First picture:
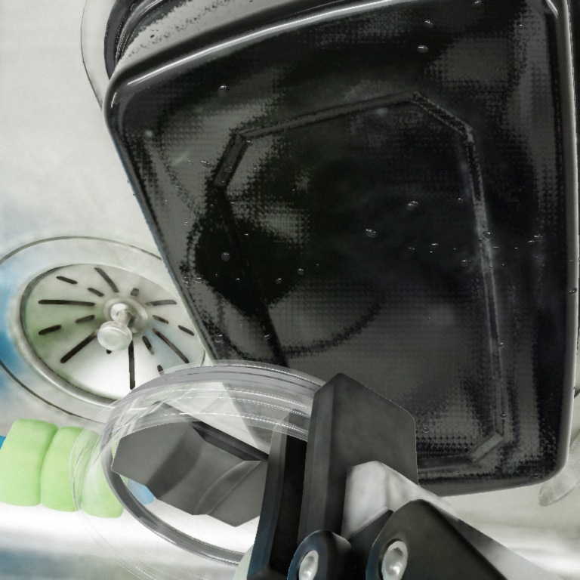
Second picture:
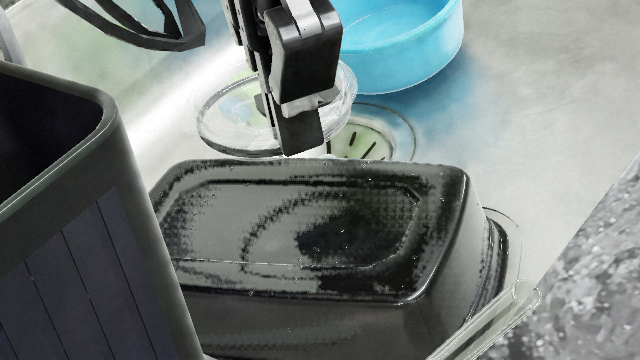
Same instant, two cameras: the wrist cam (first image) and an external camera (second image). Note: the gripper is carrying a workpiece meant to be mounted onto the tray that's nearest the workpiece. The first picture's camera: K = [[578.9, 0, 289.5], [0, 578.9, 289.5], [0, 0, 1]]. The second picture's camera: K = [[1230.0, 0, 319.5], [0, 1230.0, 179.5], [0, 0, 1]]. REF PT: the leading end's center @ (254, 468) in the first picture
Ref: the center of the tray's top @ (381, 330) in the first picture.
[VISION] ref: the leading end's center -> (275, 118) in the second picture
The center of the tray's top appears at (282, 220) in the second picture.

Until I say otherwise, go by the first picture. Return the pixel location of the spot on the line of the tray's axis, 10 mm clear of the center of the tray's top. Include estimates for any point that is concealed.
(382, 354)
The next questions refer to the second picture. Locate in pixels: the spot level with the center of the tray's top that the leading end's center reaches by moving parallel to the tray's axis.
(291, 174)
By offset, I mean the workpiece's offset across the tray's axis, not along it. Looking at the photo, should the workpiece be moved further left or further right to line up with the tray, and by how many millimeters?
Further left, 11.1 mm
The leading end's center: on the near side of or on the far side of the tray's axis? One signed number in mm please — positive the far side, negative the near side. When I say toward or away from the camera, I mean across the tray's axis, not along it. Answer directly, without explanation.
37.5
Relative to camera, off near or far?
Far
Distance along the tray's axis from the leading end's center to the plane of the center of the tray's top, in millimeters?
37.4 mm
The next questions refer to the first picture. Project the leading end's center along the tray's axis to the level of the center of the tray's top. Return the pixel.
(268, 369)
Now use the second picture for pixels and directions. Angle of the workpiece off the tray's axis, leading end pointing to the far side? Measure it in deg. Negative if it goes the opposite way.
-1.6
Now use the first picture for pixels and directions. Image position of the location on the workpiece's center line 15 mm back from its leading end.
(243, 518)
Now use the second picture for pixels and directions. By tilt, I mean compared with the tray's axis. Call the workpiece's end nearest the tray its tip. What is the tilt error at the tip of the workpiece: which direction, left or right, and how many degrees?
Left, 3.8°
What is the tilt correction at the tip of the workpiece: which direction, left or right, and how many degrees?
Right, 3.8°
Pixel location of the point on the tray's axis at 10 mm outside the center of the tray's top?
(278, 206)
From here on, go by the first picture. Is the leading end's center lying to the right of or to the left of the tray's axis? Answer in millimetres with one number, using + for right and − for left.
-34.4
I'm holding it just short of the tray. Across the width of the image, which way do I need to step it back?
To the right.
